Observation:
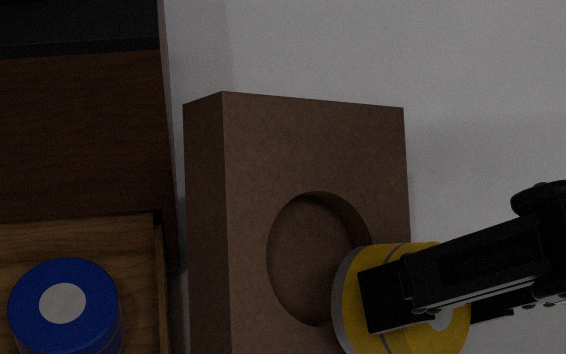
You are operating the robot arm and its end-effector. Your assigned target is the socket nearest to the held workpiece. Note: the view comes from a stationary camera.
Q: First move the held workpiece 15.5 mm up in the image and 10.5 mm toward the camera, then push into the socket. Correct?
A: No. Swing the held workpiece's rear end 13° toward the camera, pivoting on its leading end. Then make that move, and push it straight in.
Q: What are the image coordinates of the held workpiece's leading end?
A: (367, 304)
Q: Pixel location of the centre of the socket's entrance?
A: (322, 258)
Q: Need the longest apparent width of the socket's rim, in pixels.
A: 137 px
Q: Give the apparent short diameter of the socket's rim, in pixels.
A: 108 px
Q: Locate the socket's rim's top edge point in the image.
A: (317, 190)
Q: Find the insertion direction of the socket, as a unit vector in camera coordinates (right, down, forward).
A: [-0.58, 0.12, 0.81]
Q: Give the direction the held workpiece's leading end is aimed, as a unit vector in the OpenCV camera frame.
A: [-0.75, 0.08, 0.66]
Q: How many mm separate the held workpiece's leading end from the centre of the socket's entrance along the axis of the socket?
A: 8.3 mm
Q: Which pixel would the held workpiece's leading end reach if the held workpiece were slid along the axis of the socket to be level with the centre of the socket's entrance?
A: (351, 305)
